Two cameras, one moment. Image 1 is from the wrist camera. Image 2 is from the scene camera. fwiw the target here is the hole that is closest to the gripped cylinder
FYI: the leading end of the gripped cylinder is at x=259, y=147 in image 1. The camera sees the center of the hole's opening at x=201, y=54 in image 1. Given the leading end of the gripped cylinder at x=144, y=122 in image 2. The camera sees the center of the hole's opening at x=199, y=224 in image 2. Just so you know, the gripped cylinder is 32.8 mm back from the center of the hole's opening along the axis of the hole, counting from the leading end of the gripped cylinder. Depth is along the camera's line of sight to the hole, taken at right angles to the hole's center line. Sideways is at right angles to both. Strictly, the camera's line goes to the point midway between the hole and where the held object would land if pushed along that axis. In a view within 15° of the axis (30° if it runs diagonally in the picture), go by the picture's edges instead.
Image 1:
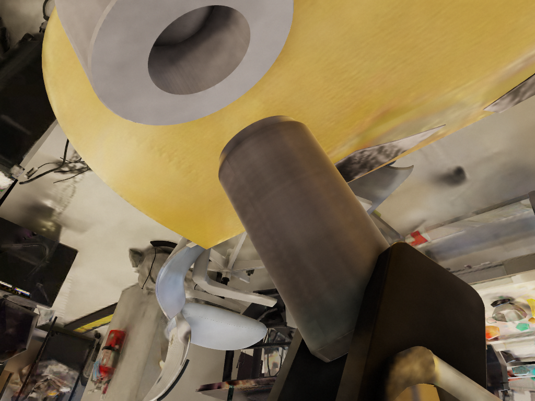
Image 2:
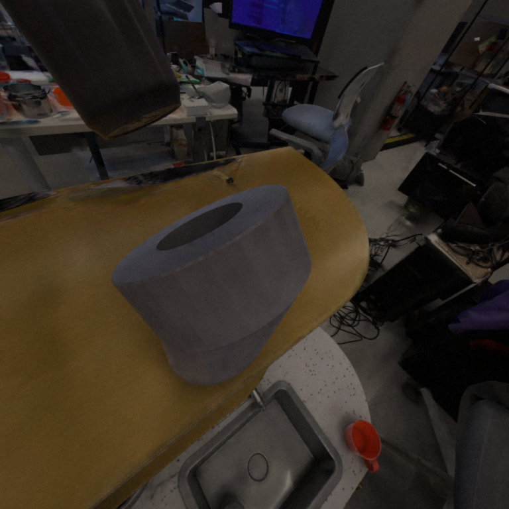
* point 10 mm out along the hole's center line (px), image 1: x=217, y=80
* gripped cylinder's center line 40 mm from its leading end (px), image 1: x=338, y=277
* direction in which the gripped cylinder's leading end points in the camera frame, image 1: [-0.47, -0.81, 0.37]
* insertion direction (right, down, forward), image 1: [-0.49, -0.83, 0.28]
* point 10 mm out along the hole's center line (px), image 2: x=184, y=196
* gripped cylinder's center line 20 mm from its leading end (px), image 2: x=93, y=34
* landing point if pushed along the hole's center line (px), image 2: x=200, y=222
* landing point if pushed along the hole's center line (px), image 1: x=204, y=58

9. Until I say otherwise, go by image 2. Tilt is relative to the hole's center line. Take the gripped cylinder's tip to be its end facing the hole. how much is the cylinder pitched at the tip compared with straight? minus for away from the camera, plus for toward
-5°

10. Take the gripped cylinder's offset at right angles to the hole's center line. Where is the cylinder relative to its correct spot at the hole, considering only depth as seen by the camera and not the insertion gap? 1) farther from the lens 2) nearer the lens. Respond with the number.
1

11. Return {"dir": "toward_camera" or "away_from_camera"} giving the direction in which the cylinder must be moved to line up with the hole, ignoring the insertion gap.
{"dir": "toward_camera"}

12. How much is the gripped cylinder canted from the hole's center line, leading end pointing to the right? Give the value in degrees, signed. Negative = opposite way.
1
